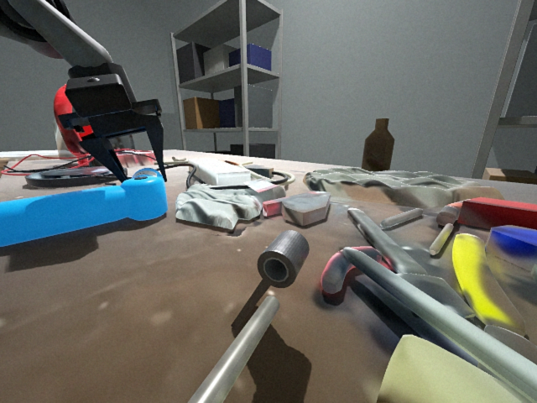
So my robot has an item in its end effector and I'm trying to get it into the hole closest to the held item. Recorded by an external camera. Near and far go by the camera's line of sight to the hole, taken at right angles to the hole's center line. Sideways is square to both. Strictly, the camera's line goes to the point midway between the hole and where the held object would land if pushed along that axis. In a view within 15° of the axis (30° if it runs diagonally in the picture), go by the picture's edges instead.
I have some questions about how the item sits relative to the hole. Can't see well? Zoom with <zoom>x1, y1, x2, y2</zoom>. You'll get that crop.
<zoom>180, 203, 380, 403</zoom>
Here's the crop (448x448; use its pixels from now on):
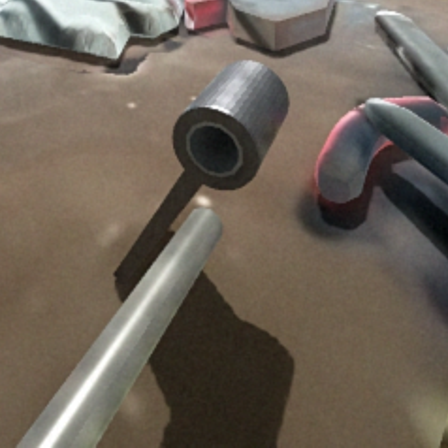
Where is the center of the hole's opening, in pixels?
(213, 149)
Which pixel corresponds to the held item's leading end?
(205, 224)
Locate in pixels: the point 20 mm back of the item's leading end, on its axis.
(128, 339)
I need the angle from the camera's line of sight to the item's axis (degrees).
41
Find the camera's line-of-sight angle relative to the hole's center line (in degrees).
40
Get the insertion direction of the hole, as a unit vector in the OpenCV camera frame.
[0.41, -0.27, 0.87]
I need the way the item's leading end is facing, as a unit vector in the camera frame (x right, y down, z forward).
[0.40, -0.15, 0.90]
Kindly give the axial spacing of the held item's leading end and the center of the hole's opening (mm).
13.9
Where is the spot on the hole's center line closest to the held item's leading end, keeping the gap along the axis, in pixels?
(175, 203)
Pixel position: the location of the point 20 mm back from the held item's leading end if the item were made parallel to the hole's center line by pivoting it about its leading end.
(128, 358)
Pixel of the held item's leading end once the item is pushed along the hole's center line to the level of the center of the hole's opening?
(239, 167)
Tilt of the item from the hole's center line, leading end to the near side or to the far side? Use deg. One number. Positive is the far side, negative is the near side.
7
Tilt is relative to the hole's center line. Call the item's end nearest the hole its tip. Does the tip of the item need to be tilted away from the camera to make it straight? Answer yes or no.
no
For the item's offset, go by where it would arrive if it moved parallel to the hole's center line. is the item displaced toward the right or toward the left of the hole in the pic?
toward the right
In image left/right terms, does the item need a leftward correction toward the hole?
Yes
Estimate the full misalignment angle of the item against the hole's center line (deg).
7
